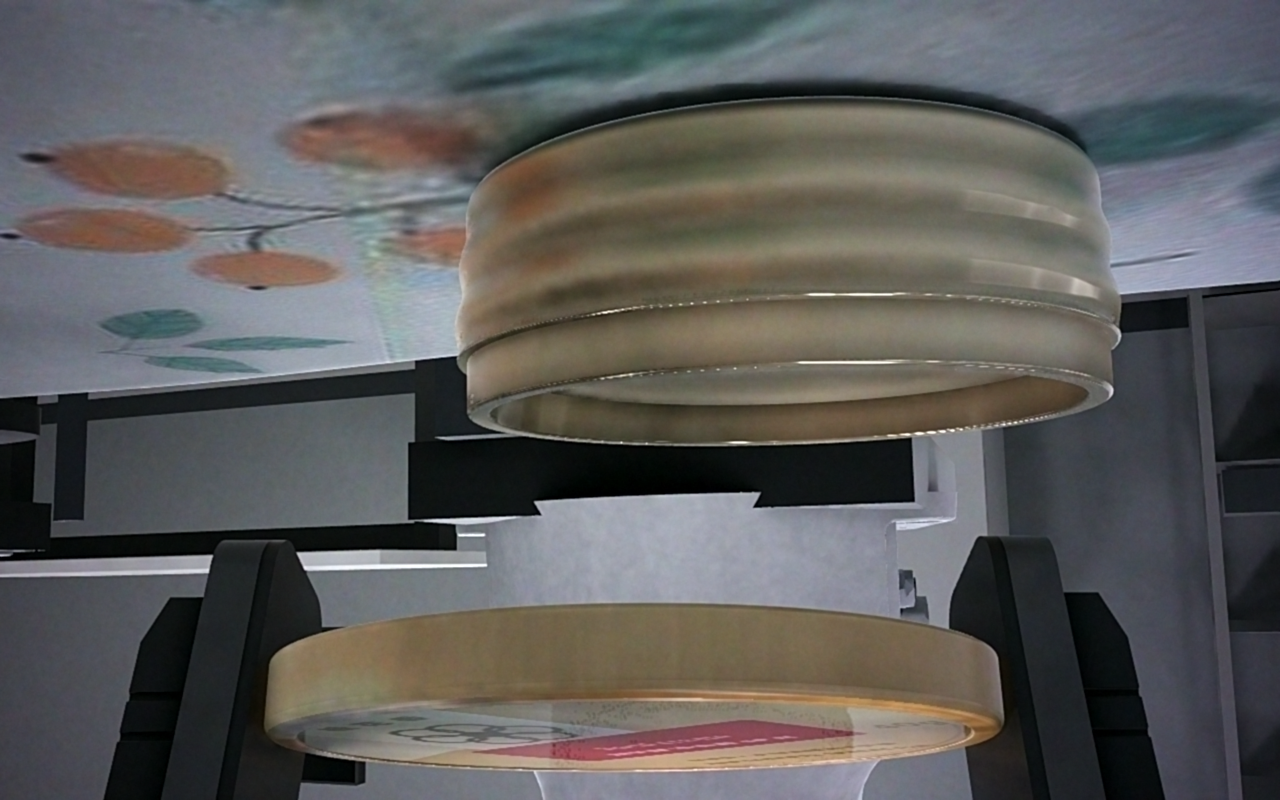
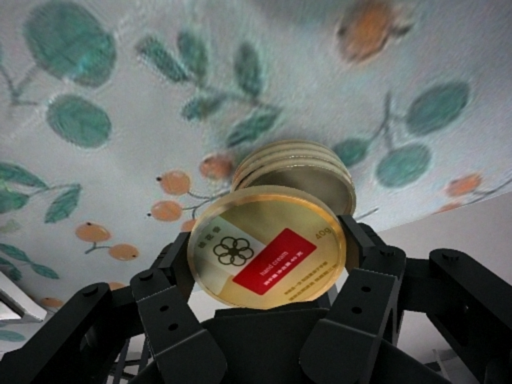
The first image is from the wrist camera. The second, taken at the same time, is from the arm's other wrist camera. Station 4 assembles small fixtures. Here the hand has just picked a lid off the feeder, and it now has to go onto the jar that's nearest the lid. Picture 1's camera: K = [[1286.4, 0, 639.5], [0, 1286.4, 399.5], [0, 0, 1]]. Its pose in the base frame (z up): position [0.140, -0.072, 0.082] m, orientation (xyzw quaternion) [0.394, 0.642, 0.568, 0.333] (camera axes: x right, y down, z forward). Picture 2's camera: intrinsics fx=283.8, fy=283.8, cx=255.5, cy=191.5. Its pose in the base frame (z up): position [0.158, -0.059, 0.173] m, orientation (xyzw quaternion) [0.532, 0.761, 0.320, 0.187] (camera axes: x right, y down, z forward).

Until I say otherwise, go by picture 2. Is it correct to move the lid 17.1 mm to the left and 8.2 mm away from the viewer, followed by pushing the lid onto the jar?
No. That move goes the wrong way. Swing the lid's rear end 12.8 deg away from the viewer, pivoting on its leading end. Move the lid 17.1 mm to the right and 8.2 mm away from the viewer. Then push it straight on.
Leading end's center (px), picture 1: [634, 672]
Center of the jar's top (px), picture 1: [782, 414]
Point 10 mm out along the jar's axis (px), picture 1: [785, 502]
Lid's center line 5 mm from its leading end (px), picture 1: [634, 720]
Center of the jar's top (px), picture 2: [293, 214]
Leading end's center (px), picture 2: [266, 251]
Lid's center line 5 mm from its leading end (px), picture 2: [267, 258]
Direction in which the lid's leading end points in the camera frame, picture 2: [-0.02, -0.51, 0.86]
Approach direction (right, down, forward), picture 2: [-0.06, -0.69, 0.72]
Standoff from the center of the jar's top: 28.1 mm
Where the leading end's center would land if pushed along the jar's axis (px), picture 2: [262, 209]
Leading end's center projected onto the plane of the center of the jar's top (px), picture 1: [629, 409]
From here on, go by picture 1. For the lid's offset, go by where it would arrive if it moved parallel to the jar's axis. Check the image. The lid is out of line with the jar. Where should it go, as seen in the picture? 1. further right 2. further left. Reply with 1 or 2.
1
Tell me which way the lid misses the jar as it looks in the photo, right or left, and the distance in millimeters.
Left, 17.0 millimeters
